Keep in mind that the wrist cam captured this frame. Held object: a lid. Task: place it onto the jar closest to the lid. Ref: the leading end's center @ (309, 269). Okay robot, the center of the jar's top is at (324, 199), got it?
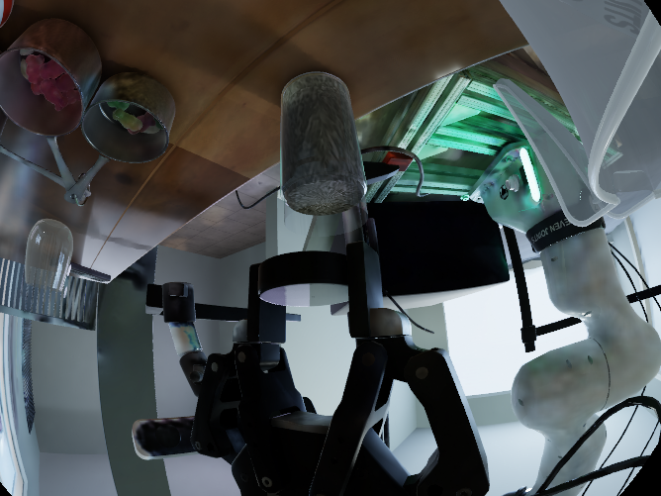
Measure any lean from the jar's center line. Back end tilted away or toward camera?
toward

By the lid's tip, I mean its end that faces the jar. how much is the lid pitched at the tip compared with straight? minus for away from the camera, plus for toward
-6°

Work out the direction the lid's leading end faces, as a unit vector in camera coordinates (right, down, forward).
[-0.04, -0.89, 0.45]

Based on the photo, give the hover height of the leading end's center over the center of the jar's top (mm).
34.9 mm

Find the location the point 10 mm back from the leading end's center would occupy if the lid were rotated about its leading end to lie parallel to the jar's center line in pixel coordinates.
(310, 292)

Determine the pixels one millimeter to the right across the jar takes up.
2.0

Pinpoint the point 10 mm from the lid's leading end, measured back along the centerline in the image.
(309, 291)

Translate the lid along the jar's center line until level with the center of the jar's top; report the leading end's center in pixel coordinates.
(305, 200)

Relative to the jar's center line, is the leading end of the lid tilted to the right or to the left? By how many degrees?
Right, 1 deg

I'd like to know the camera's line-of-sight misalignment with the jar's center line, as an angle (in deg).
63 deg

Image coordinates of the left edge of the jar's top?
(286, 202)
